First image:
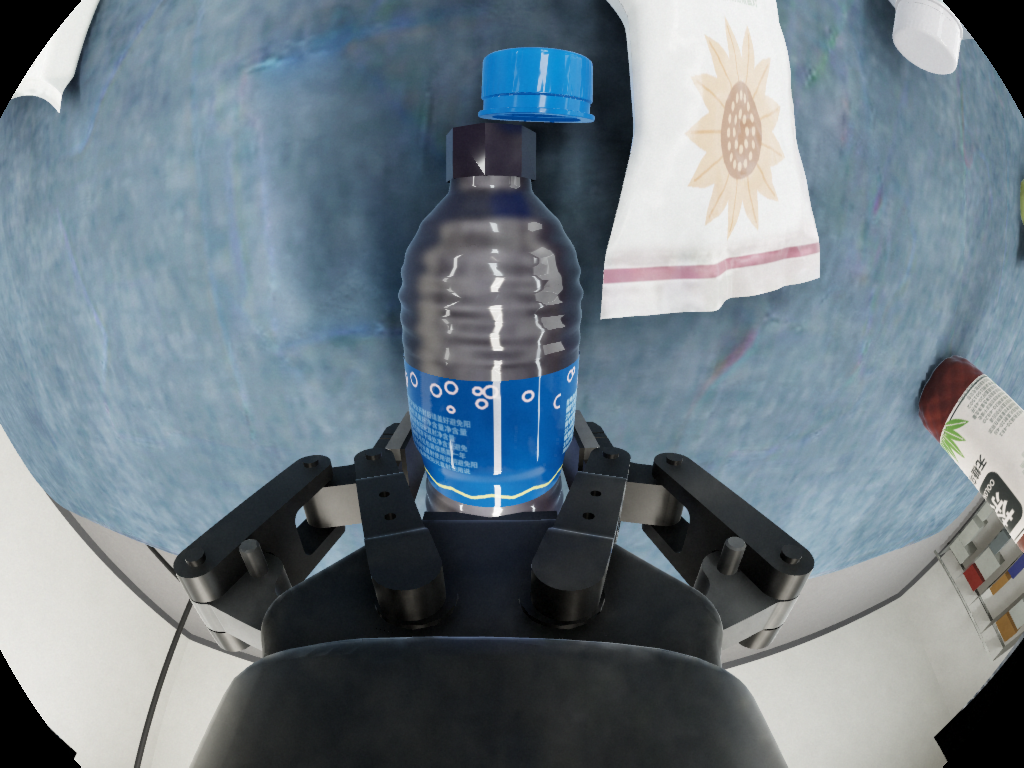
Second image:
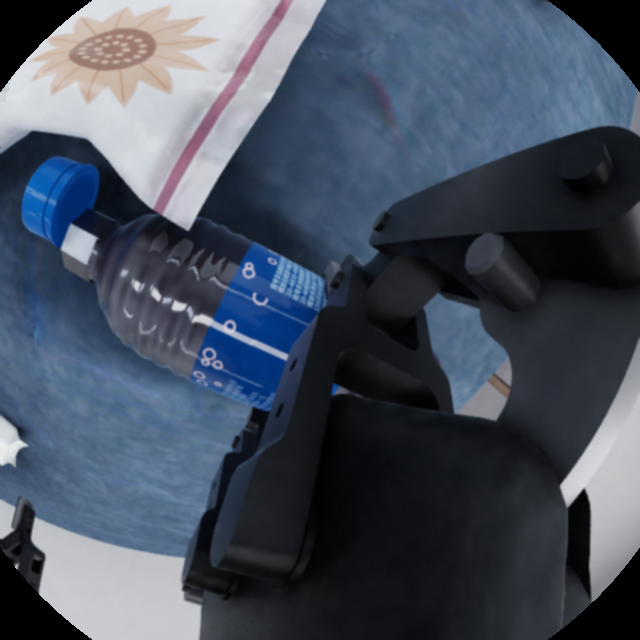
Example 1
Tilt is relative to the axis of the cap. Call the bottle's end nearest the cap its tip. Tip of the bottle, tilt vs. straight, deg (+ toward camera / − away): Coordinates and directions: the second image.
-10.1°
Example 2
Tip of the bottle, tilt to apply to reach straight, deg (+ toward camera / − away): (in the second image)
10.1°
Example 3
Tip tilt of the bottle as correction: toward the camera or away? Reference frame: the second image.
As correction, the tip should be tilted 10.1° toward the camera.
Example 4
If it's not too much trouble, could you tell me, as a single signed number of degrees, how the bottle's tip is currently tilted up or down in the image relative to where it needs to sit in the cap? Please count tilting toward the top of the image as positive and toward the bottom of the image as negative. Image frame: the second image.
+3.6°
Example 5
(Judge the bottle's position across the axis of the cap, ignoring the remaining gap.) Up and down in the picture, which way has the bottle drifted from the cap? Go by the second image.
Down
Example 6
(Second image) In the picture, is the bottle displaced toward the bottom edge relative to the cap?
Yes
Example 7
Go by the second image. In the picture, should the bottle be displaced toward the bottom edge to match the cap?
No
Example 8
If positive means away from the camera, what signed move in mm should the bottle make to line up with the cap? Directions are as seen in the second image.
-8.2 mm
